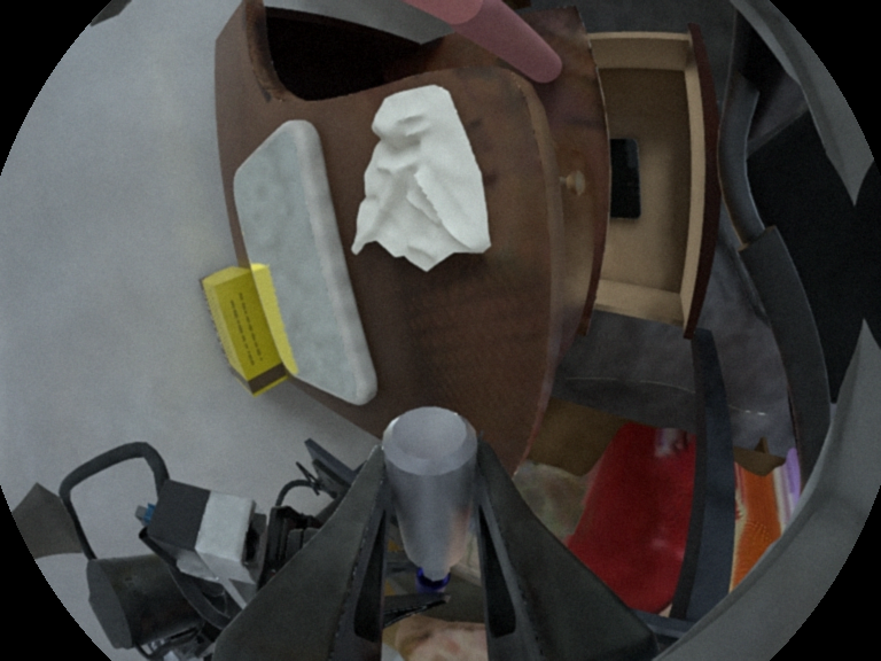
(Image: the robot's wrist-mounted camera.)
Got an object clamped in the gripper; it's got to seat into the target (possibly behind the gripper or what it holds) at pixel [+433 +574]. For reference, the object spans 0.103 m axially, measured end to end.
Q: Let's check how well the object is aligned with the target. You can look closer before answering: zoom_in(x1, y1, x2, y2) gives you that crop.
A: zoom_in(370, 510, 490, 630)
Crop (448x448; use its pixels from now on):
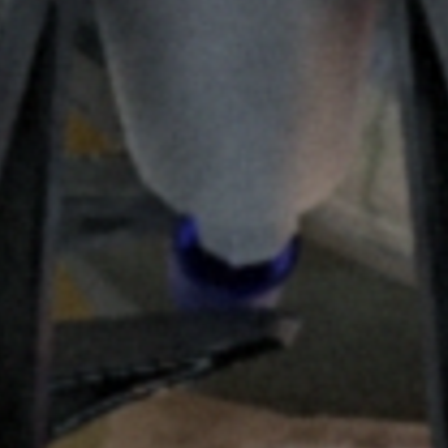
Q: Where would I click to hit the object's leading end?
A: (245, 221)
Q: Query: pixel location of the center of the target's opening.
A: (236, 243)
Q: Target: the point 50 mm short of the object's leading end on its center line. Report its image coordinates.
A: (234, 58)
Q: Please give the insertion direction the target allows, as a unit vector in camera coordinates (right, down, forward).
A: [-0.10, 0.85, 0.51]
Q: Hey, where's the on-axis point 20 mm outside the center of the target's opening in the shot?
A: (249, 204)
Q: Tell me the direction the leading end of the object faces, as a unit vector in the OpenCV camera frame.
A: [0.01, 0.89, 0.45]
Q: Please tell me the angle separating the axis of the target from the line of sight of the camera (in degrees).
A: 16 degrees
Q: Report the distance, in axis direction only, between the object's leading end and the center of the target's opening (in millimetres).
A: 10 mm
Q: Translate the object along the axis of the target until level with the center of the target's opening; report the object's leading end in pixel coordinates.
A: (238, 240)
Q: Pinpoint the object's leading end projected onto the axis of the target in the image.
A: (242, 224)
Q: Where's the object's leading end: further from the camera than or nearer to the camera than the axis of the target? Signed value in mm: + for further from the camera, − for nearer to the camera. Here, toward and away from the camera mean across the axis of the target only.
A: 1
